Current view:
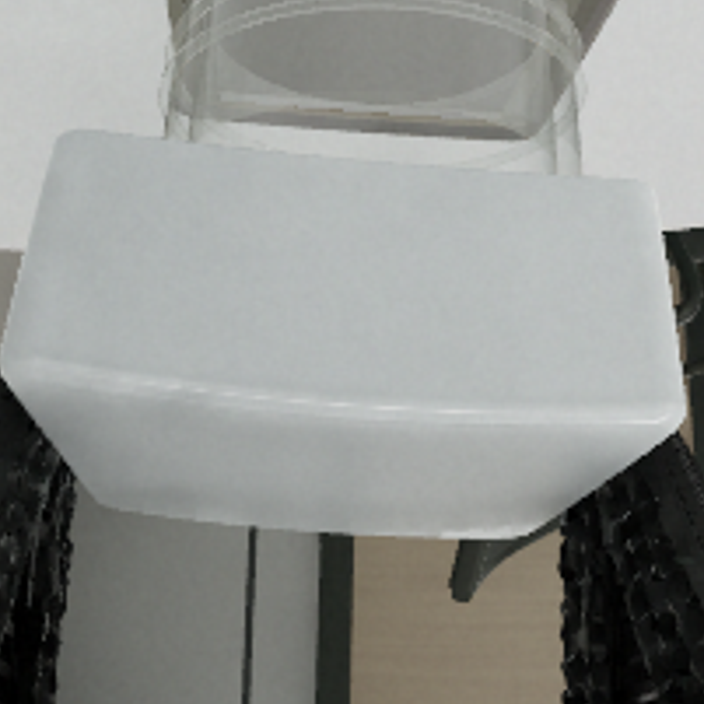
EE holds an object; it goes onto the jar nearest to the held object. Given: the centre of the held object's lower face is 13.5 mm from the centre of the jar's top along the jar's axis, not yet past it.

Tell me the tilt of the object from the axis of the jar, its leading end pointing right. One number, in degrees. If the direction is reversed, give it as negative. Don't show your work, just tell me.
+1

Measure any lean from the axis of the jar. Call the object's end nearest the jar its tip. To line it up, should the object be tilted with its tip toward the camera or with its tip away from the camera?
Tilt it 9° with its tip toward the camera.

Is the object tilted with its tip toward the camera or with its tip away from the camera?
It's tilted 9° with its tip away from the camera.

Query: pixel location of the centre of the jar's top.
(370, 186)

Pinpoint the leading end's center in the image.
(338, 290)

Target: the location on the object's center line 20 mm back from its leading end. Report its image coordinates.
(328, 452)

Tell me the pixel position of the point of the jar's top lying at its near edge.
(377, 89)

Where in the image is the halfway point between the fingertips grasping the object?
(332, 357)

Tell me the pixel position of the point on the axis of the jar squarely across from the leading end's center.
(367, 291)

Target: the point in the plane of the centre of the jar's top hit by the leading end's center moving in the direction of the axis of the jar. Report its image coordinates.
(342, 185)
